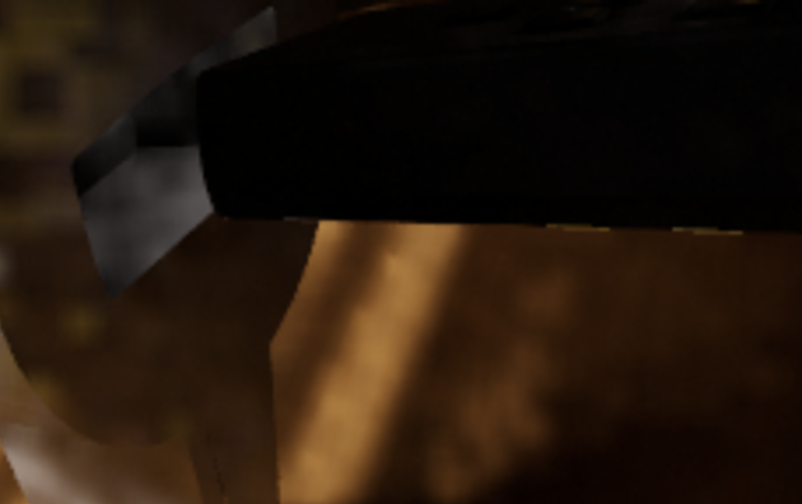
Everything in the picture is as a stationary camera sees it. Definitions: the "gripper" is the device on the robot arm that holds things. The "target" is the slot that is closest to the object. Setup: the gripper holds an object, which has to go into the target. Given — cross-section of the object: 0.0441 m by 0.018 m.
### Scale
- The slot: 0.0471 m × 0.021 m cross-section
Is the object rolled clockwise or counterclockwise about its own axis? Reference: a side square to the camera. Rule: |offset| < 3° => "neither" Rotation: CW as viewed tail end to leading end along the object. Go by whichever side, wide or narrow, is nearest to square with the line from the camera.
Counterclockwise
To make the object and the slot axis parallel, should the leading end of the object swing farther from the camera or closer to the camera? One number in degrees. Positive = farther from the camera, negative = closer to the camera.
1
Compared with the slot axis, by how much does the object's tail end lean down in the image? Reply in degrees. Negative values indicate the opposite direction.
0
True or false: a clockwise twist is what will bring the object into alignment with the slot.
False
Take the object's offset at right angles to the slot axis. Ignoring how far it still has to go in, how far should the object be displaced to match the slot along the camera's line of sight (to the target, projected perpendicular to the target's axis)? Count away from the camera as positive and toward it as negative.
-7.4 mm
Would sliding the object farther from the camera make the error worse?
Yes
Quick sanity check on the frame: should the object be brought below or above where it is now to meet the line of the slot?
Below
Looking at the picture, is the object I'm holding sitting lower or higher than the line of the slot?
higher
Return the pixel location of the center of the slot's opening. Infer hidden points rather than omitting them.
(190, 148)
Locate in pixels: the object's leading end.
(282, 109)
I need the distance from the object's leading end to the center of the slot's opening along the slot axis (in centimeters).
0.88
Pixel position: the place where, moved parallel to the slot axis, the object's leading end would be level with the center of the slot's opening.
(223, 112)
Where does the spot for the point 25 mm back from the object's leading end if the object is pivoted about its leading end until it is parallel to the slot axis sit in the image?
(483, 99)
